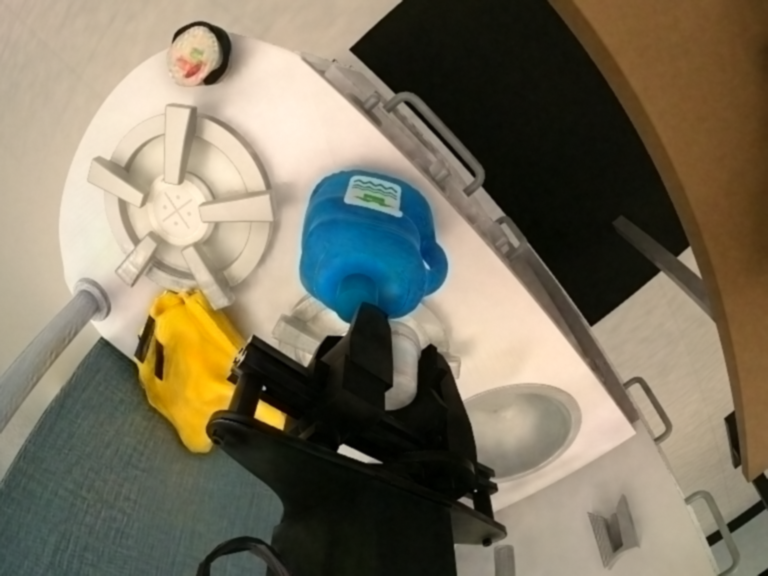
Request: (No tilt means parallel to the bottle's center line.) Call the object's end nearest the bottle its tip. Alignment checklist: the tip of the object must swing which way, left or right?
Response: right
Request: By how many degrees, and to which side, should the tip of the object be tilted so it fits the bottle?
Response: 1.9° to the right
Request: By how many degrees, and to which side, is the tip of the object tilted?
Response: 1.9° to the left
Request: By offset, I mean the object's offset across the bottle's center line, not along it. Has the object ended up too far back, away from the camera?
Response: Yes
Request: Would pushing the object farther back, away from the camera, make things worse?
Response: Yes
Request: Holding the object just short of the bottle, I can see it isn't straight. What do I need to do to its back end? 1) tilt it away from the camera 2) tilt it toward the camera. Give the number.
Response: 2
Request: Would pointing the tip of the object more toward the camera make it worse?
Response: Yes
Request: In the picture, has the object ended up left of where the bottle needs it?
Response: No
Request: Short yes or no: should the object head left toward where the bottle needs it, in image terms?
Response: Yes
